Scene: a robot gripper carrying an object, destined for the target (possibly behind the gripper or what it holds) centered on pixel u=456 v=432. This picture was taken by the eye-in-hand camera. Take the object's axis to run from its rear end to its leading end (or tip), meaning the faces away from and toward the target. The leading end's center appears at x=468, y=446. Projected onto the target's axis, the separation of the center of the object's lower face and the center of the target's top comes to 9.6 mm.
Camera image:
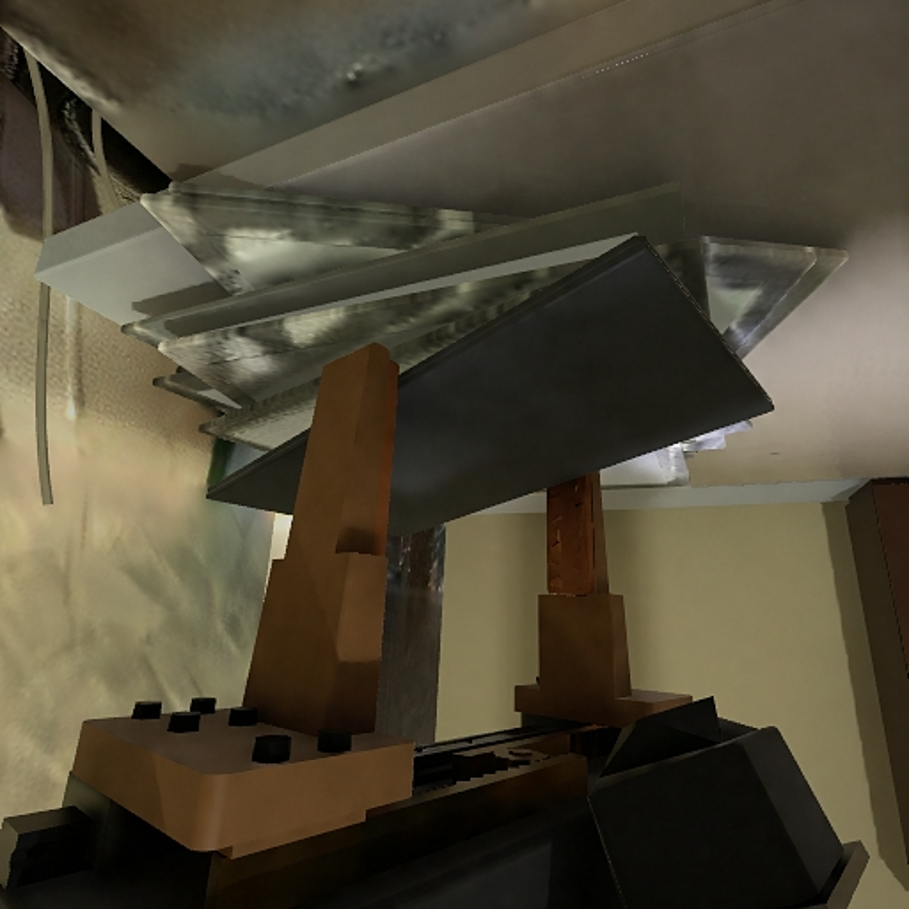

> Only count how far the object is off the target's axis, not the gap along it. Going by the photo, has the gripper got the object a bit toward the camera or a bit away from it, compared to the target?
A bit toward the camera, 18 mm.
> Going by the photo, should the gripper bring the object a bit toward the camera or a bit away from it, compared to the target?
A bit away from the camera, 18 mm.
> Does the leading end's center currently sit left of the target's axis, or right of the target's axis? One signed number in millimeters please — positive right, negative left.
+3
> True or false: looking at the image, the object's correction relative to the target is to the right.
False
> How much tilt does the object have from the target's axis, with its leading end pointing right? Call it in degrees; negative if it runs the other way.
-7
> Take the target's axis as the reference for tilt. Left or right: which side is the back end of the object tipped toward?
Right
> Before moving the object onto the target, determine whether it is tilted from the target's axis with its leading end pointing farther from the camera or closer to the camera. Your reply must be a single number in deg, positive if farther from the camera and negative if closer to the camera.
+6
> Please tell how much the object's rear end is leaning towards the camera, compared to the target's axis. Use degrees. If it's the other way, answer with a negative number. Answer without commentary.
+6
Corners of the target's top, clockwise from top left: x=195, y=434, x=588, y=266, x=751, y=432, x=408, y=493
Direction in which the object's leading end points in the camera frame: [-0.09, -0.91, 0.40]
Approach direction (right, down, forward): [0.04, -0.95, 0.30]
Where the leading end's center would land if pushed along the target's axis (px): x=469, y=407
